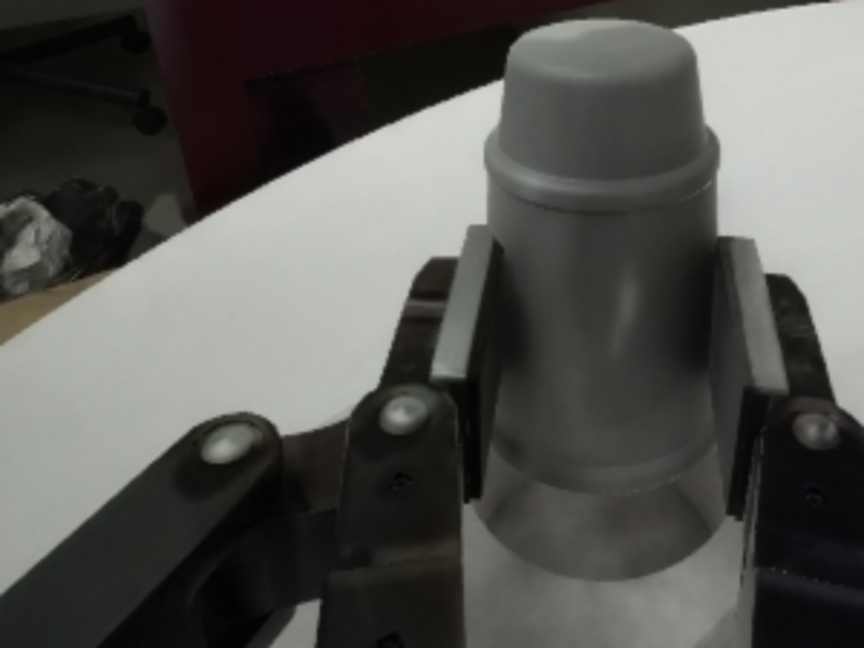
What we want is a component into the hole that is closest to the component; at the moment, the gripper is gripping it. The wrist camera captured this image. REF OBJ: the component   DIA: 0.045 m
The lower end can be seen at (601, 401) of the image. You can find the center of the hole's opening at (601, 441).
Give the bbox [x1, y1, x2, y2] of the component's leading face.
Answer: [476, 324, 727, 501]

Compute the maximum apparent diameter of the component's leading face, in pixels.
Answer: 250 px

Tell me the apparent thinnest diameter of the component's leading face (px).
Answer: 176 px

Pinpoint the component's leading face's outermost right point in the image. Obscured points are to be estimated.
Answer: (726, 404)

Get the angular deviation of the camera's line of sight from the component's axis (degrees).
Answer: 49.3°

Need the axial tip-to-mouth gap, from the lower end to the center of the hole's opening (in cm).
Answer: 0.55 cm

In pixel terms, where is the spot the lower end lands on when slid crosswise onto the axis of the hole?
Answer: (601, 420)

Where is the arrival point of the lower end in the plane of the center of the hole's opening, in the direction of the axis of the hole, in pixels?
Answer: (601, 422)

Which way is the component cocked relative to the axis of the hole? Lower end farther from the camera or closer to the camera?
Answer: closer

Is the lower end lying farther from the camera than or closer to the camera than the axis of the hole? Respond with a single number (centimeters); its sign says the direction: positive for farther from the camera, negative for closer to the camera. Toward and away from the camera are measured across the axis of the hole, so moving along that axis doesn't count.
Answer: +0.42
